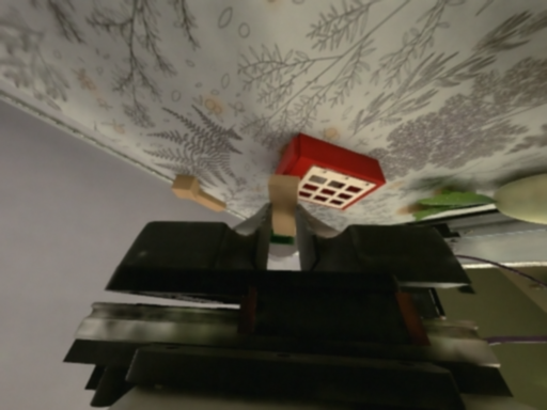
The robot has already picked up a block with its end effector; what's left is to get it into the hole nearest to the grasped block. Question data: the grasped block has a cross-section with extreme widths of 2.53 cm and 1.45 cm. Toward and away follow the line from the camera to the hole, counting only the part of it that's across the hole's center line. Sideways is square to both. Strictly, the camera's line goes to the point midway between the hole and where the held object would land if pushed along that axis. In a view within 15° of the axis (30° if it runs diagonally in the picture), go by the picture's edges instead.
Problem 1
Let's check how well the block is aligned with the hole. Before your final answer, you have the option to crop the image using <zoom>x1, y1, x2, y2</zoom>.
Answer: <zoom>240, 150, 350, 260</zoom>
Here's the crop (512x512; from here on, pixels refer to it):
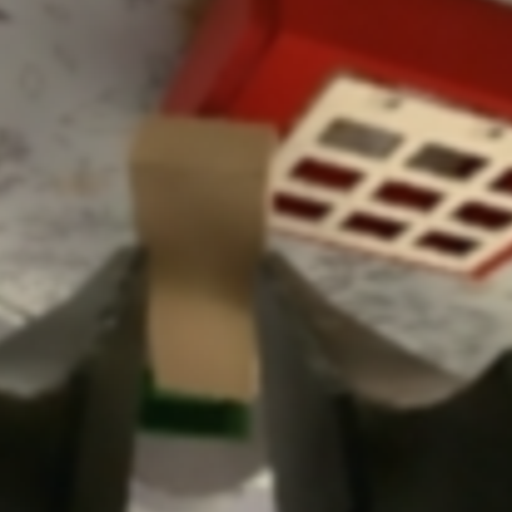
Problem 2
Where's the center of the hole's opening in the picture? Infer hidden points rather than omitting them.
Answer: (191, 401)
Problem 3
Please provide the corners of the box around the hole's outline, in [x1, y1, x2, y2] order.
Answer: [140, 367, 241, 435]
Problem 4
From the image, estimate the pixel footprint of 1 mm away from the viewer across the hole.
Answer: 3.1
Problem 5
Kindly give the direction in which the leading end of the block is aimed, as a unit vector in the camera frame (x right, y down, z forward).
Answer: [0.07, 0.67, 0.74]
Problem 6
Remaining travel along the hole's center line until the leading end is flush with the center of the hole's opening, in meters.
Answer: Can't tell exactly from this far: probably 0.0200 to 0.0440 m. A closer look would settle it.
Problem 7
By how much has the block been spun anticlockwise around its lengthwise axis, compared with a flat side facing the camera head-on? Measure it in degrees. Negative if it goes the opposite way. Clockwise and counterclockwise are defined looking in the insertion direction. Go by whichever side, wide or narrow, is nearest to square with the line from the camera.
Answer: -11
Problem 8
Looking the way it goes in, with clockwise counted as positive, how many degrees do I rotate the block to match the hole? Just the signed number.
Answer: -10
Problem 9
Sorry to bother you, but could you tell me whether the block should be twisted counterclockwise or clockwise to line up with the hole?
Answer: Counterclockwise
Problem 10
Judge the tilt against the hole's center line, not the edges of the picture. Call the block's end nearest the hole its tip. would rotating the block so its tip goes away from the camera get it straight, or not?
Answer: yes
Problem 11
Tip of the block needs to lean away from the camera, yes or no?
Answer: Yes
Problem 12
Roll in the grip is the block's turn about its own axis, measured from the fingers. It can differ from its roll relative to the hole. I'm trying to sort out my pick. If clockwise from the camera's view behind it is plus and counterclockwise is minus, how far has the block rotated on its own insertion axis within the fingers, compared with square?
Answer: 10°
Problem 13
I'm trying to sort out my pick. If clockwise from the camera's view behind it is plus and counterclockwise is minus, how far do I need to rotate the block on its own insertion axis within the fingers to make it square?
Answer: -10°
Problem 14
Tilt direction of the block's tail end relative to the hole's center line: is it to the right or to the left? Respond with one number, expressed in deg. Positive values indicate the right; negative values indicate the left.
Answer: -13
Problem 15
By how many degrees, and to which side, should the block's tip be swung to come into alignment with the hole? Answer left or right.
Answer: 13 degrees, left
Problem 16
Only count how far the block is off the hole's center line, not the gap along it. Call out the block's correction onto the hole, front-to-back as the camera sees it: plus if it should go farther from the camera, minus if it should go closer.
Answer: +4.6 mm
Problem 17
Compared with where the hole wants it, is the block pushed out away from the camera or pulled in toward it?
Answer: Pulled in
